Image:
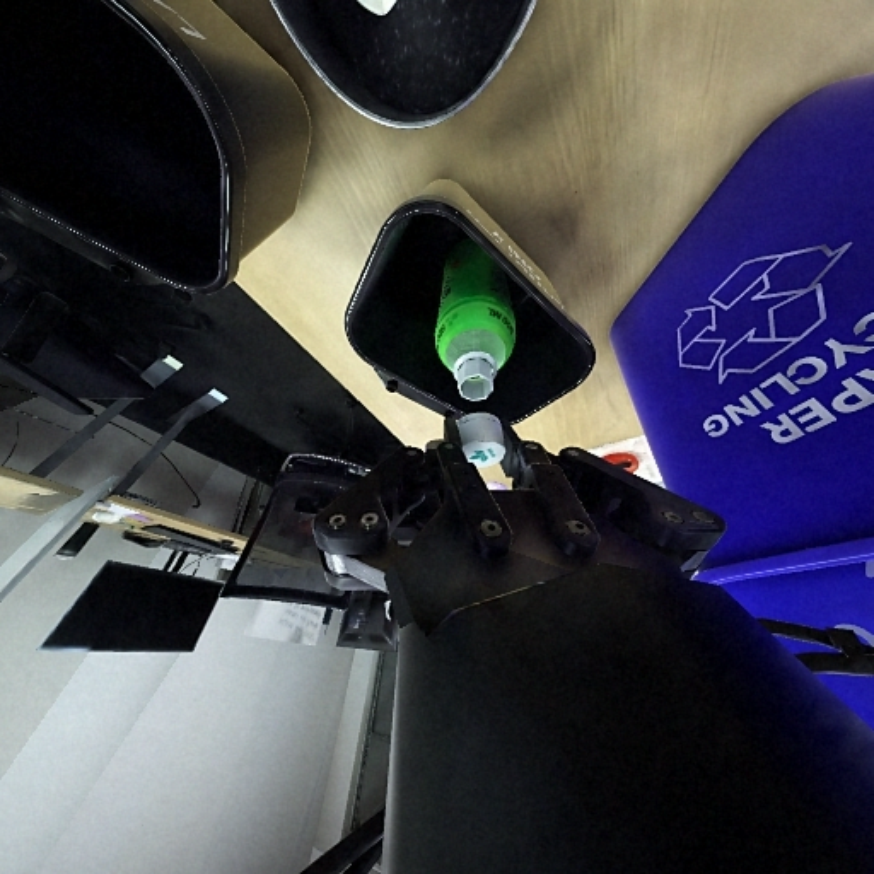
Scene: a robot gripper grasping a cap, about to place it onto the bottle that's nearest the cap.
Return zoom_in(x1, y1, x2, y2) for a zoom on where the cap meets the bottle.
zoom_in(370, 330, 550, 510)
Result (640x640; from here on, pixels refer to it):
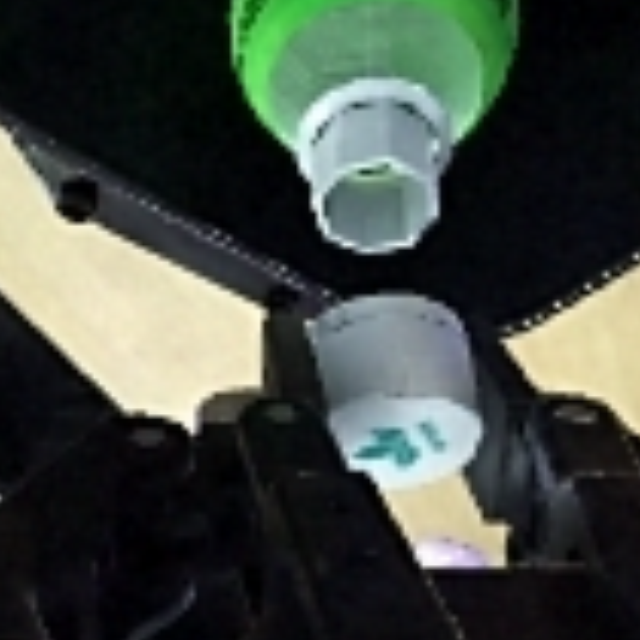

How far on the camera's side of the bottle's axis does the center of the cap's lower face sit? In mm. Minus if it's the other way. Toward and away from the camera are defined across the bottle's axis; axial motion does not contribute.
-5.3

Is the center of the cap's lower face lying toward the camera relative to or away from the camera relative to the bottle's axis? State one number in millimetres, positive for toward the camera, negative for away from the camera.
-5.3

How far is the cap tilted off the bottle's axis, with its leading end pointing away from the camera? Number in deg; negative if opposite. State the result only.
-2

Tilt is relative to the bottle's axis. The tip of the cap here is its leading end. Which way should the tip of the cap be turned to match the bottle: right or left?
Right

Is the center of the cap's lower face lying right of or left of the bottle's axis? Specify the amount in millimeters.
right, 0.2 mm

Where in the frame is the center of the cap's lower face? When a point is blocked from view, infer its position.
[379, 348]

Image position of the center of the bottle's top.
[375, 208]

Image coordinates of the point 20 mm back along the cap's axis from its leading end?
[393, 443]

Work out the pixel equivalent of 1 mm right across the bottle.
5.3

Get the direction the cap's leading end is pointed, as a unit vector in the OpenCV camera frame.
[-0.02, -0.80, 0.60]

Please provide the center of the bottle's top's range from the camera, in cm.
18.2 cm

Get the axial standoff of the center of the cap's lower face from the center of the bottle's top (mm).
30.9 mm

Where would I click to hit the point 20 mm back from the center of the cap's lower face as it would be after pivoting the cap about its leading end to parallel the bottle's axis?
[381, 441]

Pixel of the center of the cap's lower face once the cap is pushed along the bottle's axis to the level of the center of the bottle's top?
[376, 228]
